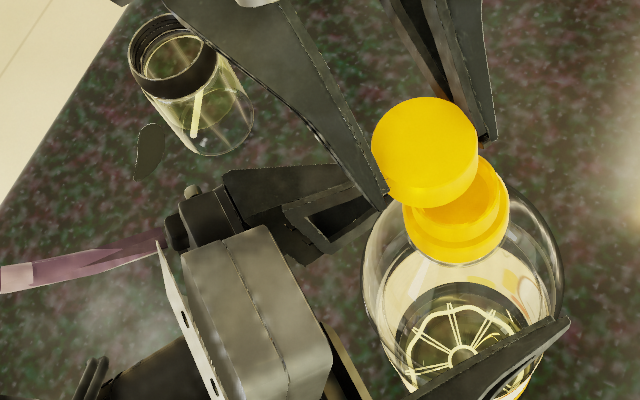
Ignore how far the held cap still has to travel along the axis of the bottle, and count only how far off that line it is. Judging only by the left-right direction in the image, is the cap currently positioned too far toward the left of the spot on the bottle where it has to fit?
Yes
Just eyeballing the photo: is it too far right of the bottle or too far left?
It's too far left.
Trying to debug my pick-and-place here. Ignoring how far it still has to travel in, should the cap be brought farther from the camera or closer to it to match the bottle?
Closer
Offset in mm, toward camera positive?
-8.0 mm
